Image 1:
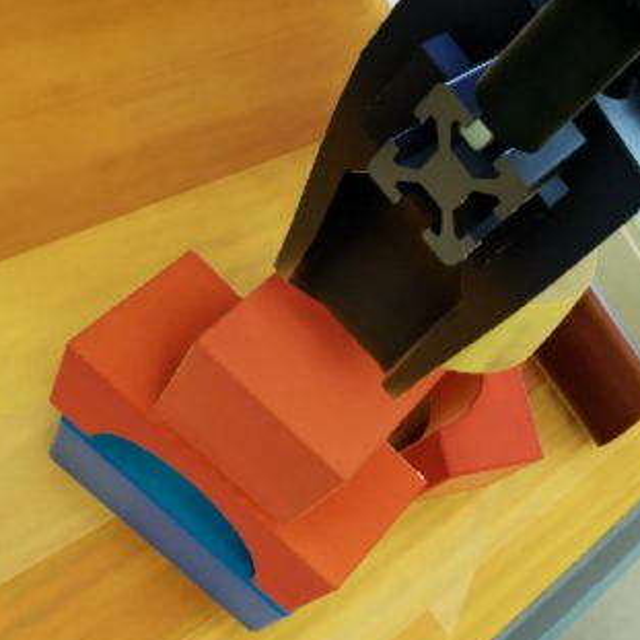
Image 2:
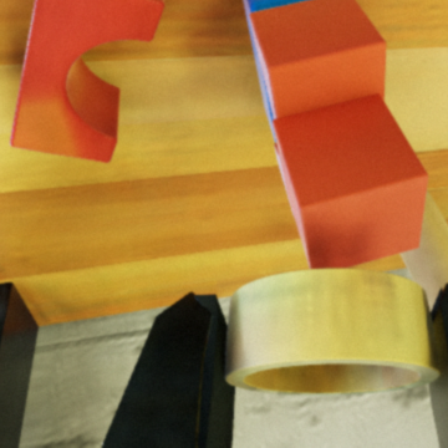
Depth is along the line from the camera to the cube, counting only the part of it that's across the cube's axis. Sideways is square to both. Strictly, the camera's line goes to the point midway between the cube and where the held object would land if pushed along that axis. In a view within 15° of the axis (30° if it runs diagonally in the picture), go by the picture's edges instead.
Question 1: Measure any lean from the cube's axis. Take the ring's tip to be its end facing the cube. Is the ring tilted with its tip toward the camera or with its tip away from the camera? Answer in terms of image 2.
It's tilted 8° with its tip toward the camera.
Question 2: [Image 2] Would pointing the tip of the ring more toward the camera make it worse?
Yes
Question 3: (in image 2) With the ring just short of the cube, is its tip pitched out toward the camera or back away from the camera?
Out toward the camera
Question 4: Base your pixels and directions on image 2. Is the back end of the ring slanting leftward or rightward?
It slants leftward.
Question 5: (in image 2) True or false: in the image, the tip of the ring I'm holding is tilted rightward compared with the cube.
True
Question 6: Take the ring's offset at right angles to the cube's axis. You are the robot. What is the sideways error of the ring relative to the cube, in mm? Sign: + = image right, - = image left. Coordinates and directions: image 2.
-13.8 mm
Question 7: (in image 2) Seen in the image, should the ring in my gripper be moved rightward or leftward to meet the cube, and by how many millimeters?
Rightward, 13.8 mm
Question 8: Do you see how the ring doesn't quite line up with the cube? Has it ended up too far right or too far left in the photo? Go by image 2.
It's ended up too far left.
